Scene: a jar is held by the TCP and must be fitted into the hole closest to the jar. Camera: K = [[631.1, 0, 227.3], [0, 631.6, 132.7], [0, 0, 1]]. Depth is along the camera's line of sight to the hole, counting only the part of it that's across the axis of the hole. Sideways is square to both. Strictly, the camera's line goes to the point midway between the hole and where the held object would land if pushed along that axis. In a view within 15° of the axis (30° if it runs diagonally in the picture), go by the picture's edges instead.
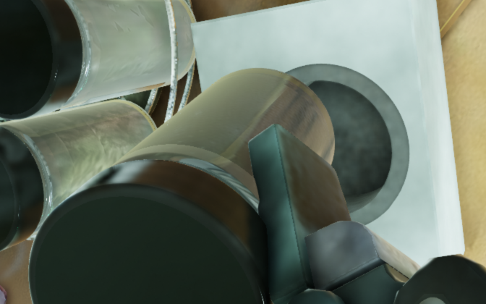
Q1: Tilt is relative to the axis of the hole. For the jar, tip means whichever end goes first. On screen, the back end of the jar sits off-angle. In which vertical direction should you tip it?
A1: Up
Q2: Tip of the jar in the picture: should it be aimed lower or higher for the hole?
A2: lower
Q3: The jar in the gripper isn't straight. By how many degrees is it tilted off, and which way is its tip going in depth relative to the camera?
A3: 4.9°, tip away from the camera
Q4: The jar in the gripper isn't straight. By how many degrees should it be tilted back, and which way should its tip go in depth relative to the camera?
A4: 4.9°, tip toward the camera
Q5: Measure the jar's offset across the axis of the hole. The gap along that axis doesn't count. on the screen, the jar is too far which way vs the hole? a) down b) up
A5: b
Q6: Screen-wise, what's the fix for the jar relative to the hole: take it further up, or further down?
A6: Take it further down on the screen.
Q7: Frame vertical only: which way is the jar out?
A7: Toward the top
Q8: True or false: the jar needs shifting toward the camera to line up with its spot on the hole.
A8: True
